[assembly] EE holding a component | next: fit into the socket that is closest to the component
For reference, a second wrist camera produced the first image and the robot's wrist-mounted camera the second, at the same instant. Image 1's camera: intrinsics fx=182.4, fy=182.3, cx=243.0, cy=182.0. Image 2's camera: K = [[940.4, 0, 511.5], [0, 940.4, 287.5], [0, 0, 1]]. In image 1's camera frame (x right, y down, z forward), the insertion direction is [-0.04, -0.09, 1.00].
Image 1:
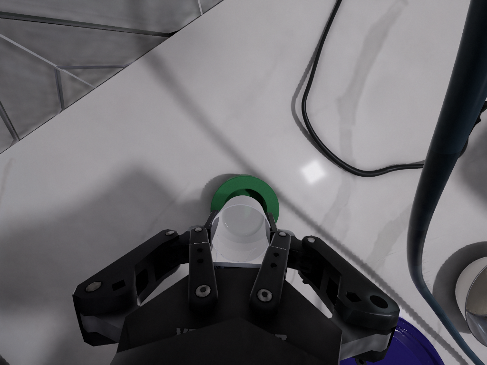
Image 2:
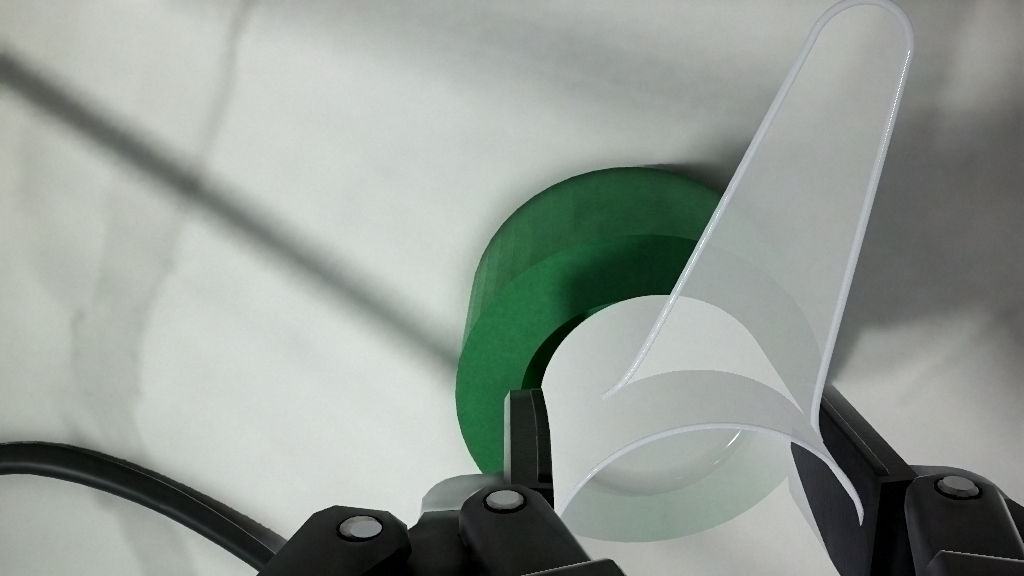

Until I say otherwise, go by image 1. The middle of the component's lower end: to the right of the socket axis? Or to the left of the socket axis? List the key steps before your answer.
Leading end at (242, 215), socket at (245, 210)
Gap along the axis ≈ 3.0 mm
Pushed straight in, it lands at (242, 214)
Its miss has a component of 2.4 px to the left
Scale that way ≈ 0.95 px/mm
Offset = 2.4 / 0.95 = 2.5 mm
So: left

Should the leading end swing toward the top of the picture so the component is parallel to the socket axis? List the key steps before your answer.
Leading end at (242, 215)
30 mm back along its center line: (241, 225)
If it were straight, that would be at (243, 224)
The difference has a component of 1.0 px toward the bottom of the picture
At about 1.11 px/mm, that's 1.0 / 1.11 = 0.9 mm
Its rear end leans asin(0.9 / 30) = 2° that way, so its leading end points toward the top of the picture
So: no

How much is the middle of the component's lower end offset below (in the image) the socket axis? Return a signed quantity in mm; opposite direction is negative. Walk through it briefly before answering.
Leading end at (242, 215), socket at (245, 210)
Gap along the axis ≈ 3.0 mm
Pushed straight in, it lands at (242, 214)
Its miss has a component of 4.4 px toward the bottom of the picture
Scale that way ≈ 0.93 px/mm
Offset = 4.4 / 0.93 = 4.7 mm
So: 4.7
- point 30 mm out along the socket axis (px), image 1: (246, 218)
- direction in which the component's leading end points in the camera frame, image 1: [0.03, -0.12, 0.99]
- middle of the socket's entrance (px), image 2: (637, 403)
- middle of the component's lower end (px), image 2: (652, 391)
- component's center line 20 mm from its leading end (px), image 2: (670, 451)
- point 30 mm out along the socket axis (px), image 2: (651, 501)
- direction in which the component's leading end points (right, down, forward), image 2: [-0.03, -0.42, 0.91]
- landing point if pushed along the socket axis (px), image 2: (650, 383)

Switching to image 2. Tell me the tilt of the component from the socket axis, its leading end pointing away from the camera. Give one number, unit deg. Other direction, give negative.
1
